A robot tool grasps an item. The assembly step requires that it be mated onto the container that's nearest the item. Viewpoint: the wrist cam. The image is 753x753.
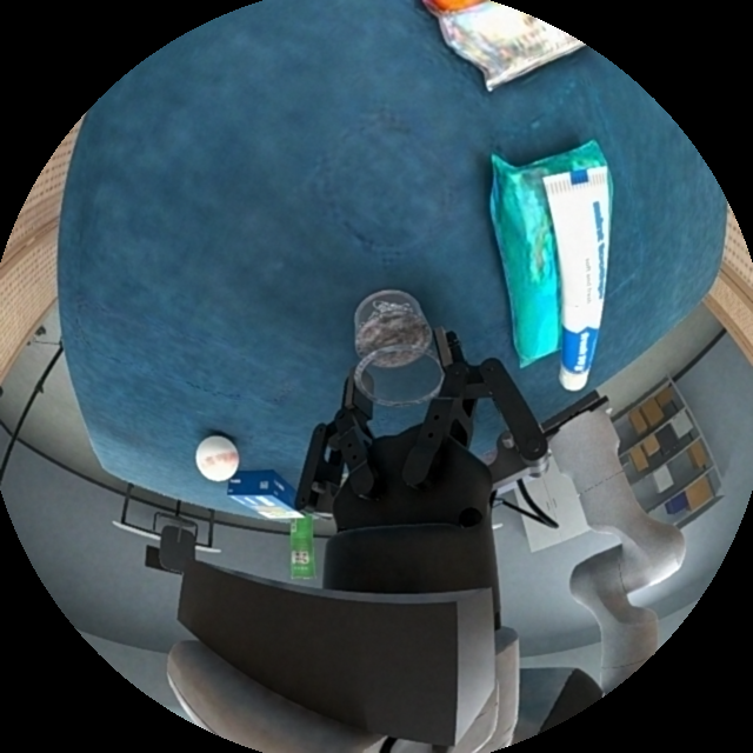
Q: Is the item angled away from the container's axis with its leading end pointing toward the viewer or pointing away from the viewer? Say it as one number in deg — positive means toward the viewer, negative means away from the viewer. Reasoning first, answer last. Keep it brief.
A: If it were straight, the item would be seen about 50° from end-on
It's seen about 49° from end-on
Its rear end leans 50 - 49 = 1° toward the viewer, so its leading end points away from the viewer
So: -1

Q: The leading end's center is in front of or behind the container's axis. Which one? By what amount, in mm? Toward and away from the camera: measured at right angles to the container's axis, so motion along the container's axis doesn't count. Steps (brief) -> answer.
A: Leading end at (401, 372), container at (393, 341)
Gap along the axis ≈ 33.7 mm
Pushed straight on, it lands at (393, 338)
Its miss has a component of 2.9 px toward the viewer
Scale that way ≈ 0.98 px/mm
Offset = 2.9 / 0.98 = 3.0 mm
So: In front, 3.0 mm

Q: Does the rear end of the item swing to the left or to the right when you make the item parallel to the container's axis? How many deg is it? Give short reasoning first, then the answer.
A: Leading end at (401, 372)
10 mm back along its center line: (402, 384)
If it were straight, that would be at (403, 384)
The difference has a component of 1.7 px to the left
At about 1.58 px/mm, that's 1.7 / 1.58 = 1.1 mm
Its rear end leans asin(1.1 / 10) = 6° that way, so its leading end points to the right
So: Right, 6°
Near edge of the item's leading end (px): (393, 339)
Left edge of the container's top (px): (355, 350)
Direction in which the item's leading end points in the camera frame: [0.00, -0.76, 0.65]
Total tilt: 6°
